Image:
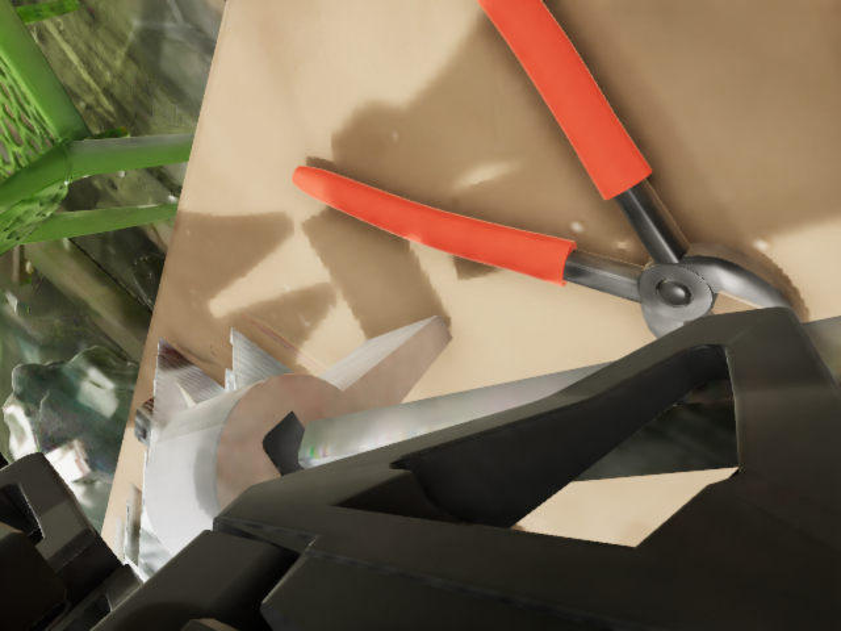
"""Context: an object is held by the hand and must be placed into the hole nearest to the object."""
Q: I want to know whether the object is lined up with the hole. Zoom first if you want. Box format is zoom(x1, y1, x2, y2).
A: zoom(230, 380, 410, 560)
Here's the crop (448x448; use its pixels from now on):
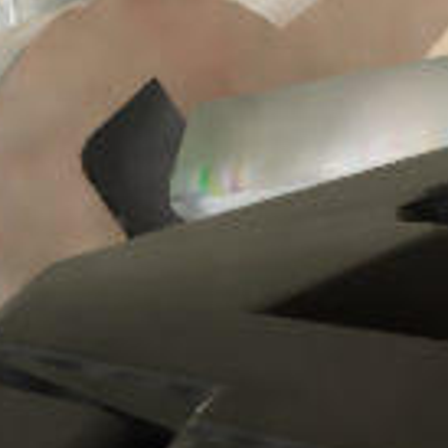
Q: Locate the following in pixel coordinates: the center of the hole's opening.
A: [186, 221]
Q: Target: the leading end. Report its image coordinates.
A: [264, 209]
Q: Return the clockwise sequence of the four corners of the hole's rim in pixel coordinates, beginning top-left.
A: [69, 151], [155, 75], [294, 285], [219, 371]
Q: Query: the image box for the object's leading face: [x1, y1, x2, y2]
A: [167, 113, 353, 300]
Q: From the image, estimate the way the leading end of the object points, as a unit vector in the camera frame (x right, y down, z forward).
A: [-0.78, 0.23, 0.58]
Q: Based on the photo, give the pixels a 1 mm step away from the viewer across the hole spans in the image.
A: 8.2
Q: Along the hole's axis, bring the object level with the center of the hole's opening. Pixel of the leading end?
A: [190, 222]
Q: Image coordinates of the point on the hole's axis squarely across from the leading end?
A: [260, 208]
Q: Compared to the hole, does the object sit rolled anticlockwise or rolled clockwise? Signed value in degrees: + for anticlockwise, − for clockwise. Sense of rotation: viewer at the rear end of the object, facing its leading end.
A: 28
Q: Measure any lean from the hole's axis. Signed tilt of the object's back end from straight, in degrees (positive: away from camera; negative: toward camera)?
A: +7°
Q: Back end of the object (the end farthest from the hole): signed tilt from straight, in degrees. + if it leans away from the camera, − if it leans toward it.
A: 7°
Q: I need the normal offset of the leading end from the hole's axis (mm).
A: 0.4
